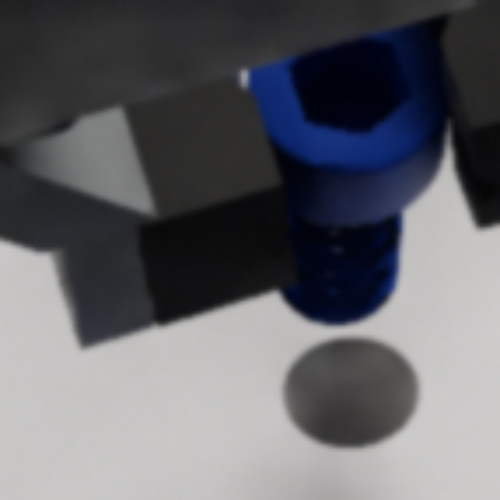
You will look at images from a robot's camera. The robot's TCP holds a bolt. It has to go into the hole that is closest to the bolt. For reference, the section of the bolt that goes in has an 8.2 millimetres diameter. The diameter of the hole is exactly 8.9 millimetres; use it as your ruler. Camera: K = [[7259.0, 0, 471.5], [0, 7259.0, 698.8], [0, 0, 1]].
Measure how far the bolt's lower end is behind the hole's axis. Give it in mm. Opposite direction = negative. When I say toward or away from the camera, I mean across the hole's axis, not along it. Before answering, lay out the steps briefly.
Leading end at (336,272), hole at (350,391)
Gap along the axis ≈ 11.4 mm
Pushed straight in, it lands at (341,374)
Its miss has a component of 17.8 px away from the viewer
Scale that way ≈ 11.97 px/mm
Offset = 17.8 / 11.97 = 1.5 mm
So: 1.5

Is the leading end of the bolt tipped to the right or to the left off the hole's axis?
Left

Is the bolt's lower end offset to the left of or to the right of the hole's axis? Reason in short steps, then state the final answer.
Leading end at (336,272), hole at (350,391)
Gap along the axis ≈ 11.4 mm
Pushed straight in, it lands at (341,374)
Its miss has a component of 9.0 px to the left
Scale that way ≈ 14.8 px/mm
Offset = 9.0 / 14.8 = 0.6 mm
So: Left

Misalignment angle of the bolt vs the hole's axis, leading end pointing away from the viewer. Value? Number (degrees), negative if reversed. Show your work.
If it were straight, the bolt would be seen about 37° from end-on
It's seen about 25° from end-on
Its upper end leans 37 - 25 = 12° toward the viewer, so its leading end points away from the viewer
So: 12
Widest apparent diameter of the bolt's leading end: 125 px
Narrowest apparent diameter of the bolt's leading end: 111 px
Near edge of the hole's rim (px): (353,446)
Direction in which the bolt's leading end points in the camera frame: [-0.05, 0.37, 0.93]
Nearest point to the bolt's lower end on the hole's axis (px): (346,290)
